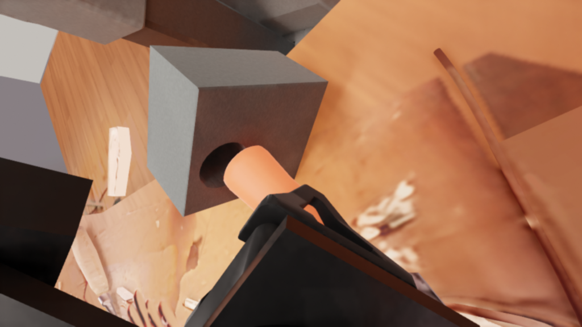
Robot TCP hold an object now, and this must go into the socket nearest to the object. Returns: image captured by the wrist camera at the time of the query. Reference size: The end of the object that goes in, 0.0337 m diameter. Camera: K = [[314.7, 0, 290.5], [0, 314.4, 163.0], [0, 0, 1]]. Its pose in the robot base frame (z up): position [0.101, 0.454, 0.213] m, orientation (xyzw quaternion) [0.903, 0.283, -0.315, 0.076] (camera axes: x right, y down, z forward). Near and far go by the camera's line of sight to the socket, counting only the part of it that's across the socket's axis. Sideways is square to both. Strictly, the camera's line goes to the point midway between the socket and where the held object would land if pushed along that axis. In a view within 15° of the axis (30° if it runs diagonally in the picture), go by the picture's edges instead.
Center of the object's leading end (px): (242, 163)
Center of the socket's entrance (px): (224, 165)
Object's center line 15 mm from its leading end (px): (257, 178)
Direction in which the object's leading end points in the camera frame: [-0.69, -0.63, 0.34]
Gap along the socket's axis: 4.1 mm
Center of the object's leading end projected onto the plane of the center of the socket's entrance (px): (238, 160)
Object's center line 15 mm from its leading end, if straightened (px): (256, 177)
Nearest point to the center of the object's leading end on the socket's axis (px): (228, 169)
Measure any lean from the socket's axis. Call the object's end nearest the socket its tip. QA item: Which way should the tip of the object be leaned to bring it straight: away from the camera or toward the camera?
The tip should be leaned 11.8° away from the camera.
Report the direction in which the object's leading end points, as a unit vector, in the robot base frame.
[-0.98, 0.10, 0.18]
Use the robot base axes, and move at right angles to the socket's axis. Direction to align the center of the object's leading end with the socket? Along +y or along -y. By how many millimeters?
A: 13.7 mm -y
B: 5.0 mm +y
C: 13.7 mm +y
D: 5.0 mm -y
D
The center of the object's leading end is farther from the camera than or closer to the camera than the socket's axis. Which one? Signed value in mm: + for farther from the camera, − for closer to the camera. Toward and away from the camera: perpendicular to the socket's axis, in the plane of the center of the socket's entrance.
5.3
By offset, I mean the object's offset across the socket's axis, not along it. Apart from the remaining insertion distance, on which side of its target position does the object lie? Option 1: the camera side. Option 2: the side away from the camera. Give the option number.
2
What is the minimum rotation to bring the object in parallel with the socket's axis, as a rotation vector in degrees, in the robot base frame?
[0, -10, 6]
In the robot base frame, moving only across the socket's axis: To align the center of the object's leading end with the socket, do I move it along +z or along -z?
+z
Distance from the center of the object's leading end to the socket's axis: 10.4 mm
